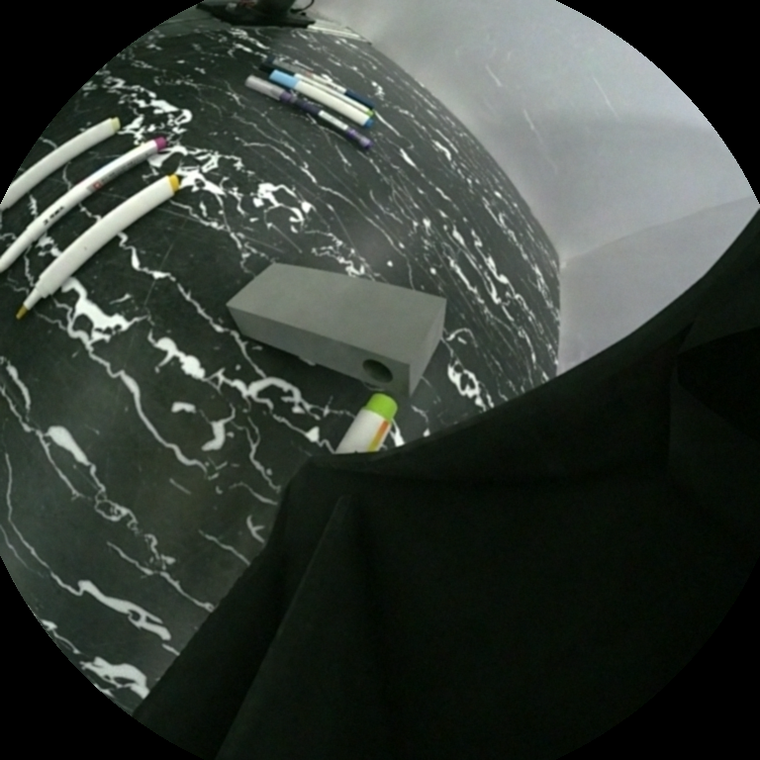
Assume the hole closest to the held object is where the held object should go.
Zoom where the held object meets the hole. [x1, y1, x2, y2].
[340, 330, 470, 460]
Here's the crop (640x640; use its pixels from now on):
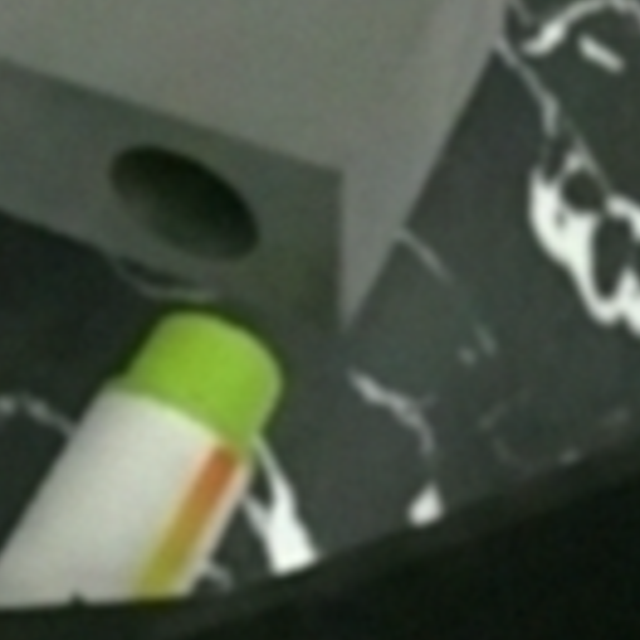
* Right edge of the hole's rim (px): (255, 248)
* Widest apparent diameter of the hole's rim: 167 px
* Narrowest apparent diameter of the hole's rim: 86 px
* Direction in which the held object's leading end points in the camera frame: [0.45, -0.74, 0.50]
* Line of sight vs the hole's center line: 59°
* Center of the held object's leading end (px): (221, 354)
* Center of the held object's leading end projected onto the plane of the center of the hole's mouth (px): (283, 247)
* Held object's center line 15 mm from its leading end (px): (113, 543)

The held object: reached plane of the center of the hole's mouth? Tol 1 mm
No
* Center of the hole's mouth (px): (182, 205)
